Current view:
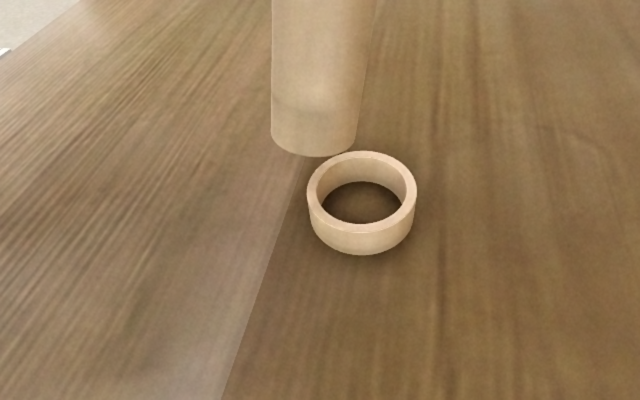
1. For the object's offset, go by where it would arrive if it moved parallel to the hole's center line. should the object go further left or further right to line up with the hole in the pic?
further right

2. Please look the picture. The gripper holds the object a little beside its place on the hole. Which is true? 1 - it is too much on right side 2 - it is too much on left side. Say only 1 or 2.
2

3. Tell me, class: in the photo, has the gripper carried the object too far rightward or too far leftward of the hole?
It has carried it too far leftward.

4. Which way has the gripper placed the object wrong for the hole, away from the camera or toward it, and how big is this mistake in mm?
Away from the camera, 10.5 mm.

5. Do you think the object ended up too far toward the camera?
No

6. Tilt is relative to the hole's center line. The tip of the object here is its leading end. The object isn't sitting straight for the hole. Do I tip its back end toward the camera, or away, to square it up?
Toward

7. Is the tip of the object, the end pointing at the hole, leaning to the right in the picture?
No

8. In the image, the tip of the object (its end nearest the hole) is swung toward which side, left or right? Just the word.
left
